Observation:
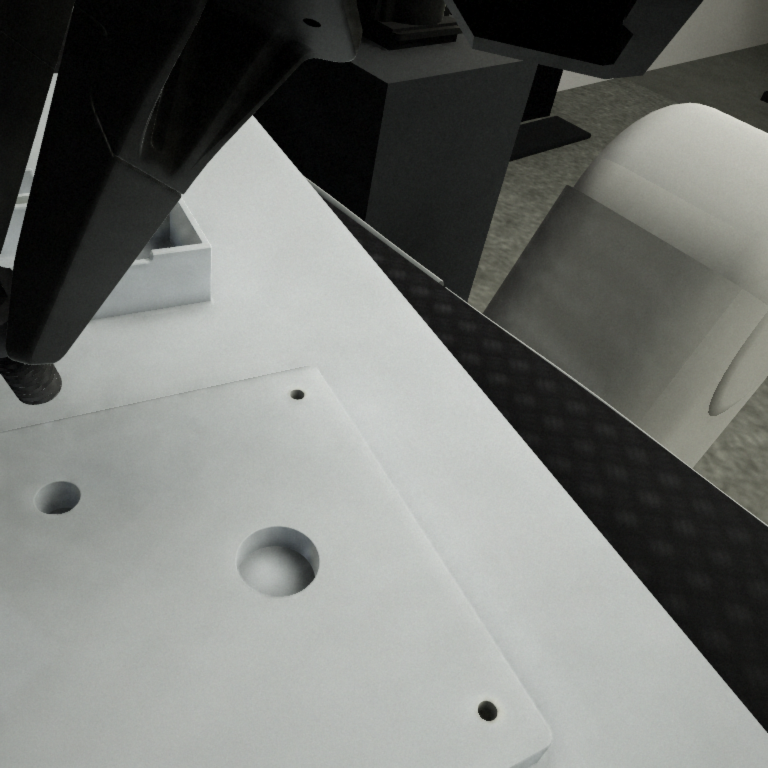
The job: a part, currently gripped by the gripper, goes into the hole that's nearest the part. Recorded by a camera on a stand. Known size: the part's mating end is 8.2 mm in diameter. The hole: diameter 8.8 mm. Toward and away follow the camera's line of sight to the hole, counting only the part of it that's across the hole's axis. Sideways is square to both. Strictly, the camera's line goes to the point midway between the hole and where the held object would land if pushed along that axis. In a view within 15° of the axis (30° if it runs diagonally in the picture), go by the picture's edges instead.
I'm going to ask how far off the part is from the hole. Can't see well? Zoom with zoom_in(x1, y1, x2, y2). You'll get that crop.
zoom_in(0, 220, 310, 530)
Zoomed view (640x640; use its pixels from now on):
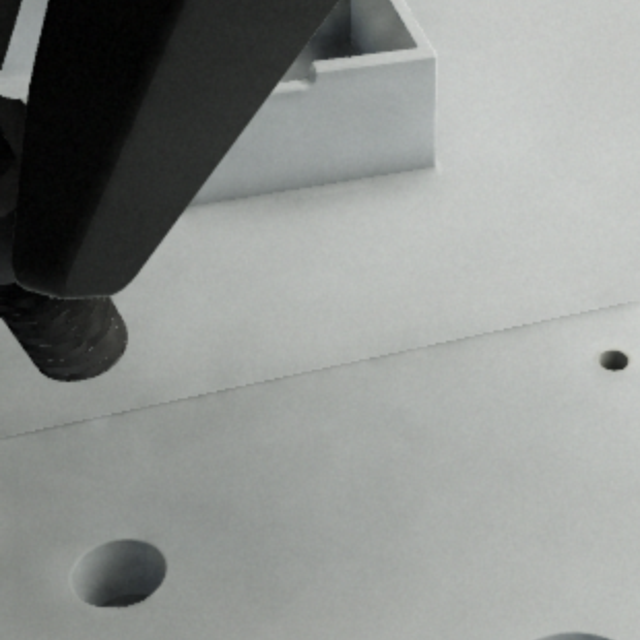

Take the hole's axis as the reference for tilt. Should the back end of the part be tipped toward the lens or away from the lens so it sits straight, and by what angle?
Away from the lens, 15°

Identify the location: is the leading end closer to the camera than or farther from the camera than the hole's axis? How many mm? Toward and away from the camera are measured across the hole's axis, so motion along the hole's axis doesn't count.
Farther, 0.4 mm
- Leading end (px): (81, 344)
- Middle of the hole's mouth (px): (118, 572)
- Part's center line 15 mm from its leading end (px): (22, 254)
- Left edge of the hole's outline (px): (71, 583)
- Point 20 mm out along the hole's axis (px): (91, 439)
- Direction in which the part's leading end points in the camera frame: [-0.09, 0.50, 0.86]
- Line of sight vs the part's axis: 35°
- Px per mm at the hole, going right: 10.7
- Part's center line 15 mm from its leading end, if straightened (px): (55, 214)
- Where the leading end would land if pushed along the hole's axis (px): (125, 567)
